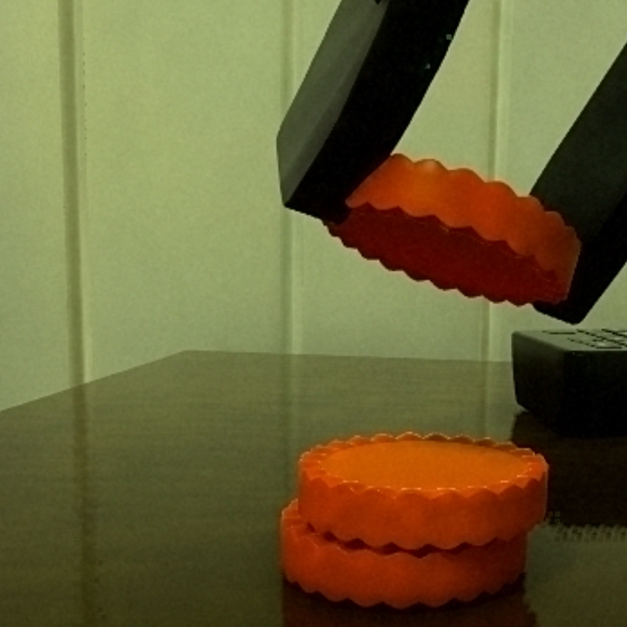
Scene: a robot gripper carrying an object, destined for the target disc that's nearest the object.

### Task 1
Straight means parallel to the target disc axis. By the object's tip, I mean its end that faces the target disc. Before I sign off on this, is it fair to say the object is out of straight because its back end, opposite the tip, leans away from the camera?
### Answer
Yes

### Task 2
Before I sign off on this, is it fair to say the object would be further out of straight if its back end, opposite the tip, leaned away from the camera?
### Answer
Yes

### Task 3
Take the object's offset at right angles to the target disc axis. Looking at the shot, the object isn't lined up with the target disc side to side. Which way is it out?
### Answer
Right

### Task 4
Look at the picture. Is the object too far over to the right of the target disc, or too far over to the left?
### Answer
right

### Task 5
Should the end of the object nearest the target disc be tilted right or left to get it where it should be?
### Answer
right

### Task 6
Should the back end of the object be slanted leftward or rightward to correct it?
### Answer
It should be slanted leftward.
